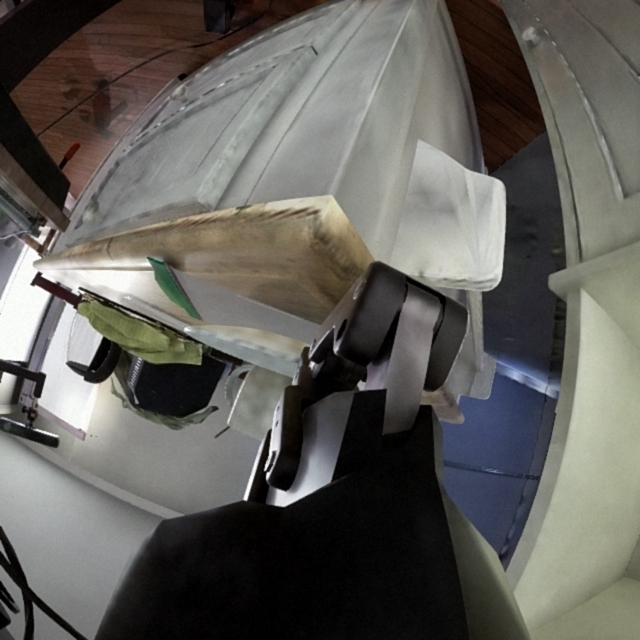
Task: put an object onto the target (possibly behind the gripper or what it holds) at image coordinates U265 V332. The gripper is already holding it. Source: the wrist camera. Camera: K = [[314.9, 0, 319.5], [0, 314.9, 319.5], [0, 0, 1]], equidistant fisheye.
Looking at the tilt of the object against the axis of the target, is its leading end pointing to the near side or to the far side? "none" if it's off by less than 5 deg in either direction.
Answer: none
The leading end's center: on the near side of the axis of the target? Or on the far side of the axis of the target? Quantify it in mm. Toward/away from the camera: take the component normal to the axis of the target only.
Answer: Can't tell exactly from this view: somewhere between 11 mm to the near side and 9 mm to the far side. I'd look again from closer, or from another side.
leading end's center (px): [296, 350]
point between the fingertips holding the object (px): [316, 362]
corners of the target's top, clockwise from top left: [129, 251], [423, 365], [334, 370], [180, 312]
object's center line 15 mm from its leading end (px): [290, 368]
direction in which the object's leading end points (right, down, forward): [0.30, -0.92, 0.24]
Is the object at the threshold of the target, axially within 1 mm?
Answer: no
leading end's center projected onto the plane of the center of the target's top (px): [298, 345]
